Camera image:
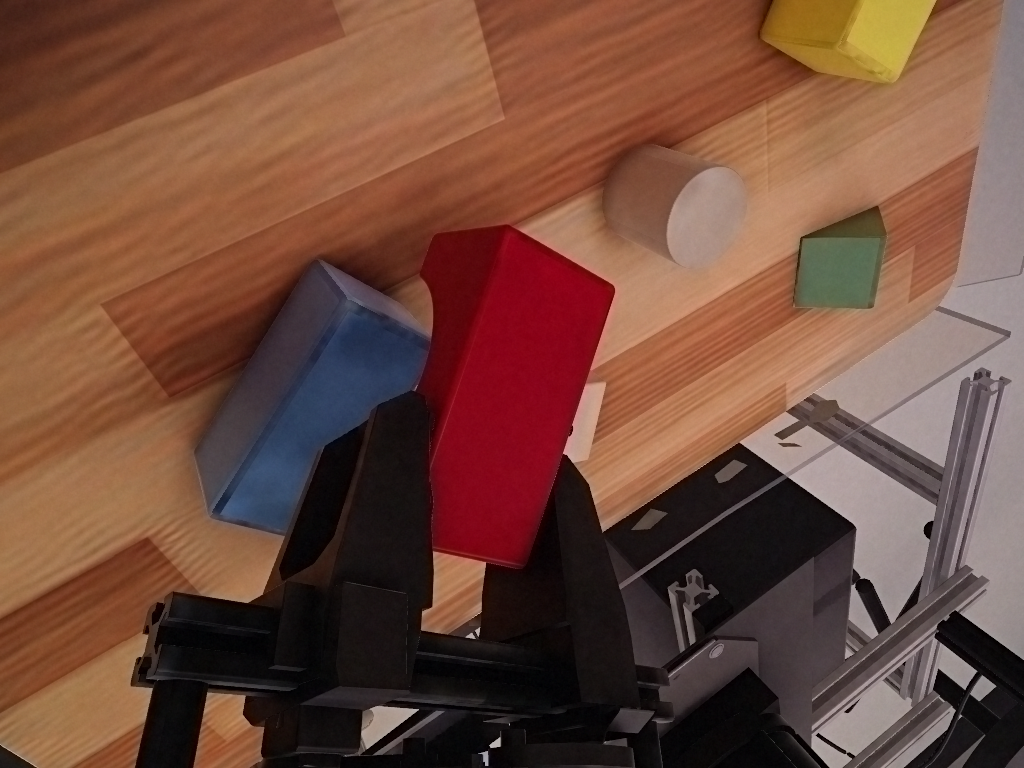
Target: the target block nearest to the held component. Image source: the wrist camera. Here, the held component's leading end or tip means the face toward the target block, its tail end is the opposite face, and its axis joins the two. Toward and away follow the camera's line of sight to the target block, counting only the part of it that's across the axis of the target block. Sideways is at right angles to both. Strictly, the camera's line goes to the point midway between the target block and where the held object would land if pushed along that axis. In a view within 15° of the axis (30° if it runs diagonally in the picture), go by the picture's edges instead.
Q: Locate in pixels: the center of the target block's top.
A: [329, 432]

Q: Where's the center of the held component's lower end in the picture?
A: [441, 385]

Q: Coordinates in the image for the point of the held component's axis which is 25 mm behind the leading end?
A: [504, 400]

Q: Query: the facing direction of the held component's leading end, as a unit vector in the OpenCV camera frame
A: [-0.57, -0.11, 0.81]

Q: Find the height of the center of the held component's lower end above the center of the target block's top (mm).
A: 12.5 mm

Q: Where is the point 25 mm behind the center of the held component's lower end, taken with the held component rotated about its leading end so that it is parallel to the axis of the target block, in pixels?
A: [493, 444]

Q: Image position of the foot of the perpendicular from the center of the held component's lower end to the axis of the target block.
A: [345, 461]

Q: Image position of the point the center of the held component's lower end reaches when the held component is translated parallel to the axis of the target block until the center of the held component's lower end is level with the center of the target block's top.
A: [419, 361]

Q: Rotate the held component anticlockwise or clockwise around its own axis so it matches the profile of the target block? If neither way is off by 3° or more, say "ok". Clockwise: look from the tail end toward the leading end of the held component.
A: Clockwise

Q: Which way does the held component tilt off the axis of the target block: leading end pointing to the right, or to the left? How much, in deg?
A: Left, 14.8°

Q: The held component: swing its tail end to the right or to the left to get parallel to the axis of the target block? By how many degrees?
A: Left, 14.8°

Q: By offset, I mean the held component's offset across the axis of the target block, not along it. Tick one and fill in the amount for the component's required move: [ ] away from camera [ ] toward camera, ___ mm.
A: Away from camera, 2.2 mm

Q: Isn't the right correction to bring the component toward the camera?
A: No

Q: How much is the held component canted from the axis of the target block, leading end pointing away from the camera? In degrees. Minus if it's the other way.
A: 14.7

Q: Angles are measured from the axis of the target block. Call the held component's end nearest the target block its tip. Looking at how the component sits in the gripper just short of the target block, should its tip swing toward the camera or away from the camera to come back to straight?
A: Its tip should swing 14.7° toward the camera.

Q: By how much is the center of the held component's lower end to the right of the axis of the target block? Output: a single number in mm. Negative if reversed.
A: 26.4

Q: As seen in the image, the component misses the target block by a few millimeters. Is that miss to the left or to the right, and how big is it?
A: To the right, 26.4 mm
